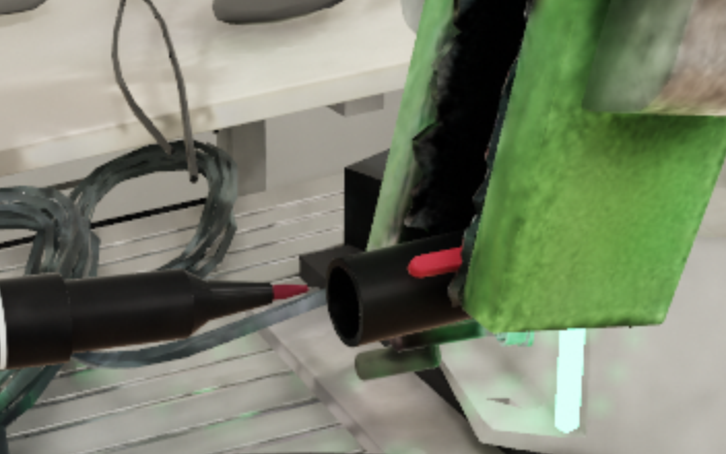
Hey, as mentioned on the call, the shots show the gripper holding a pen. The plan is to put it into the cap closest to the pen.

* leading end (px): [308, 288]
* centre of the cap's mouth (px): [343, 303]
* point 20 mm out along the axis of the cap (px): [181, 341]
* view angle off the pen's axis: 67°
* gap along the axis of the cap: 2.2 mm
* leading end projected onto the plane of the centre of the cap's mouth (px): [326, 284]
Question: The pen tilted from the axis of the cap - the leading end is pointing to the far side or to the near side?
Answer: far side
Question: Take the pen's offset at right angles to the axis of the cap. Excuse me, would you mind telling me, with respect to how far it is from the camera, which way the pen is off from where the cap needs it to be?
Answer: Too far from the camera
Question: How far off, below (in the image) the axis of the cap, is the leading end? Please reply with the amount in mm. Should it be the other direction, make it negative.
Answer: -2.7
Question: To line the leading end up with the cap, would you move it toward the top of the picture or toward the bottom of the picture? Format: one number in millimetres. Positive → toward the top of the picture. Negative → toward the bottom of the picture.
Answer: -2.7
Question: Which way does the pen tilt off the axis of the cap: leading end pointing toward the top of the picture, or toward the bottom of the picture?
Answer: down
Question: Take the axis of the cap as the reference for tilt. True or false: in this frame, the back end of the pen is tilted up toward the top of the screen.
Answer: True
